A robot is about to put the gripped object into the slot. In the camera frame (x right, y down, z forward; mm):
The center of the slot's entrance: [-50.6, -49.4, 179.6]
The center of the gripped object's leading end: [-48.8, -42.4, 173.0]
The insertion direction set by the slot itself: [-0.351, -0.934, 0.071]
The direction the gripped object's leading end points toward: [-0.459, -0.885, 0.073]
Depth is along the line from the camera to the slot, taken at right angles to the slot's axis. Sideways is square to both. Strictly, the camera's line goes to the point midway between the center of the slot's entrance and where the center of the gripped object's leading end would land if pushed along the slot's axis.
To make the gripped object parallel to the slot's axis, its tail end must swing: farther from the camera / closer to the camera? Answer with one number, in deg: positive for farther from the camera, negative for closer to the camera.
+1.3
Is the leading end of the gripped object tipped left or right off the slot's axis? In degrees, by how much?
Left, 6.6°
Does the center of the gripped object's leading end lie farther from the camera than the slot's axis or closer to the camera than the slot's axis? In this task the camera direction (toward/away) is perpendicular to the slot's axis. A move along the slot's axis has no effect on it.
Closer
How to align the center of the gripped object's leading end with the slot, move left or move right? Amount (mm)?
Right, 2 mm
